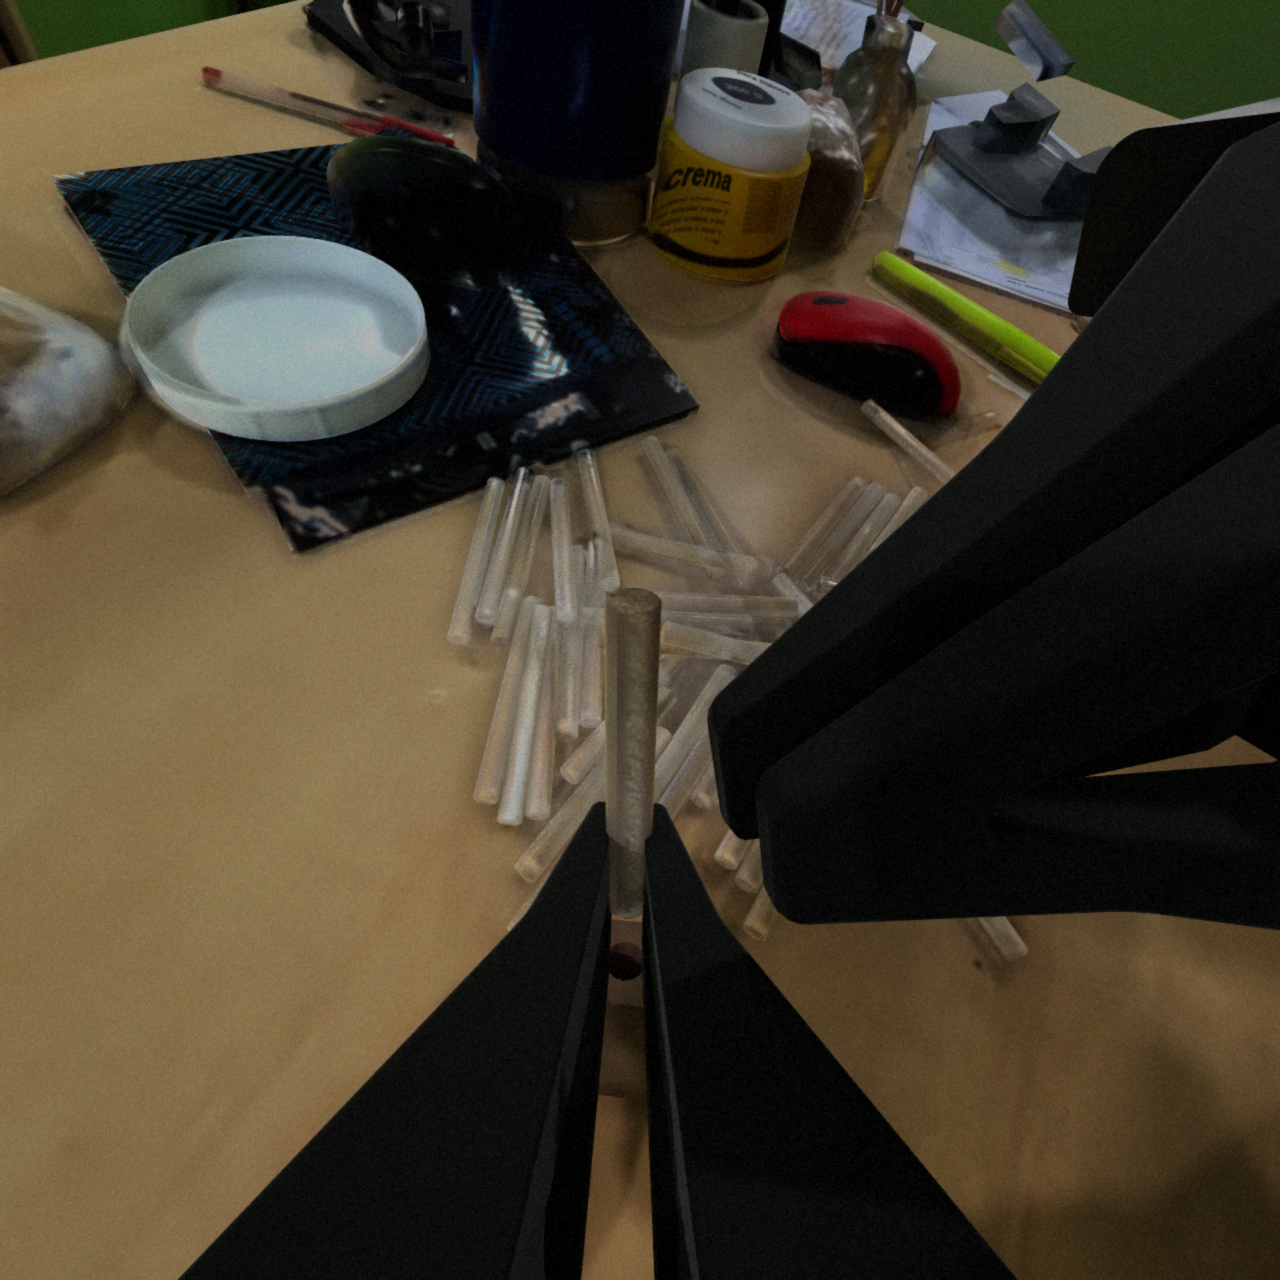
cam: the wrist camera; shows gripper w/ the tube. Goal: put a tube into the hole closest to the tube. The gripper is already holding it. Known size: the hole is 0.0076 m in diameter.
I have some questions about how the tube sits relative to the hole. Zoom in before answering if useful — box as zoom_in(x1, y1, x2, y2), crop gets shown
zoom_in(420, 720, 850, 1150)
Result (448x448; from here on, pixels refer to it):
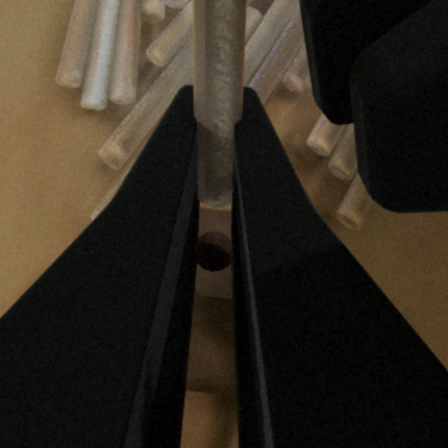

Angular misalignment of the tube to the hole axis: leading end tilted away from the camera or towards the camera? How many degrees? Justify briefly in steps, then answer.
If it were straight, the tube would be seen about 35° from end-on
It's seen about 38° from end-on
Its rear end leans 38 - 35 = 3° away from the camera, so its leading end points towards the camera
Final answer: towards, 3 degrees

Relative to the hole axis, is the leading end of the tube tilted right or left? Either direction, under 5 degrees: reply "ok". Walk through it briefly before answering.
Leading end at [216, 190]
30 mm back along its center line: [219, 35]
If it were straight, that would be at [222, 45]
The difference has a component of 3.0 px left
At about 7.74 px/mm, that's 3.0 / 7.74 = 0.4 mm
Its rear end leans asin(0.4 / 30) = 1° that way, so its leading end points right
Final answer: ok

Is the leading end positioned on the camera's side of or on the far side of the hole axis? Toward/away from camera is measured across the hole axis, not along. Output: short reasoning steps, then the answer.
Leading end at [216, 190], hole at [213, 250]
Gap along the axis ≈ 26.4 mm
Pushed straight in, it lands at [213, 283]
Its miss has a component of 32.9 px towards the camera
Scale that way ≈ 5.54 px/mm
Offset = 32.9 / 5.54 = 5.9 mm
Final answer: camera's side

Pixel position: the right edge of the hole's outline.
[235, 251]

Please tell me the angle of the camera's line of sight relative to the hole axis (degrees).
31 degrees

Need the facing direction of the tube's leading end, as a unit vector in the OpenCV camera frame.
[-0.02, 0.87, 0.49]
